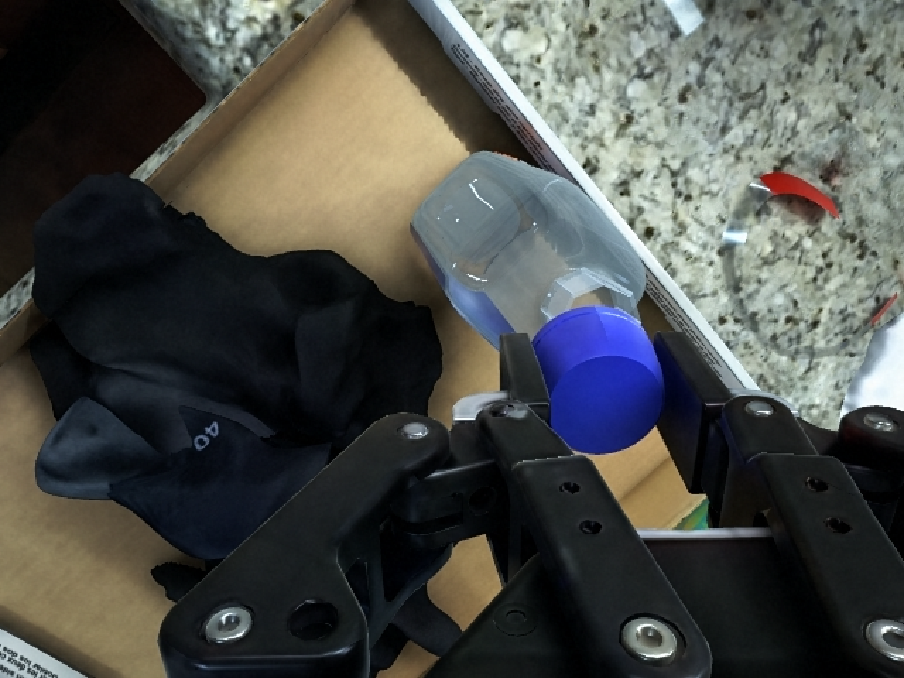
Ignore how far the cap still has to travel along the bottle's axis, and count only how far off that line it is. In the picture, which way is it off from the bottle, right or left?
left

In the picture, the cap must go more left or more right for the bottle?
More right

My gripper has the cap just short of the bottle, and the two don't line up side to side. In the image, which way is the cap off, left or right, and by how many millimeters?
Left, 15 mm

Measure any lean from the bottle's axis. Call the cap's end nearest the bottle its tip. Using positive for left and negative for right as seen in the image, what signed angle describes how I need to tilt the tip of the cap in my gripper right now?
9°

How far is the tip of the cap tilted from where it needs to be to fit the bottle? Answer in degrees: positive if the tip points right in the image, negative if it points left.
+9°

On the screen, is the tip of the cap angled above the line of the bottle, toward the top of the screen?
Yes

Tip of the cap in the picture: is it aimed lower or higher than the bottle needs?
higher

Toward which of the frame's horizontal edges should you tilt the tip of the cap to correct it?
Toward the bottom edge
